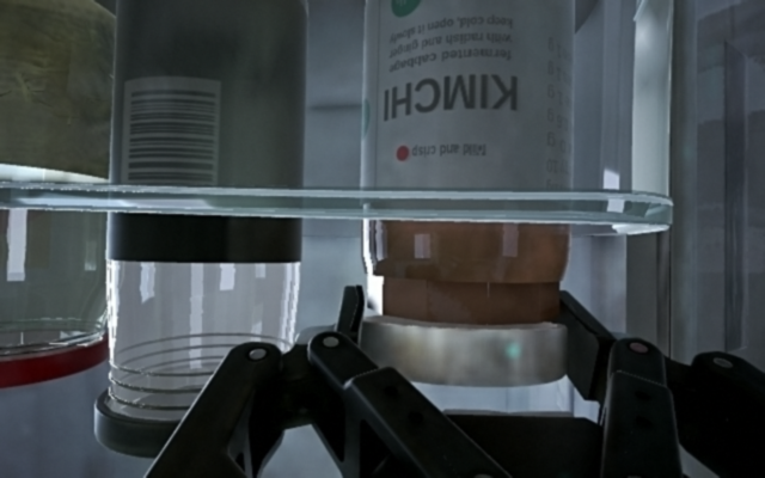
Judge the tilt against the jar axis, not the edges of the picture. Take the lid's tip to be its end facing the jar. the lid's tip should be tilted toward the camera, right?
yes
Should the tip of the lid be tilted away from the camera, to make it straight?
No
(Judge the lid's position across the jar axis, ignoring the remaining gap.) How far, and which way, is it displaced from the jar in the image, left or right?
0.9 mm left
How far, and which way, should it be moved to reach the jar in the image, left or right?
0.9 mm right
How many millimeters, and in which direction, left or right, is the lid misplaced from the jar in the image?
0.9 mm, left
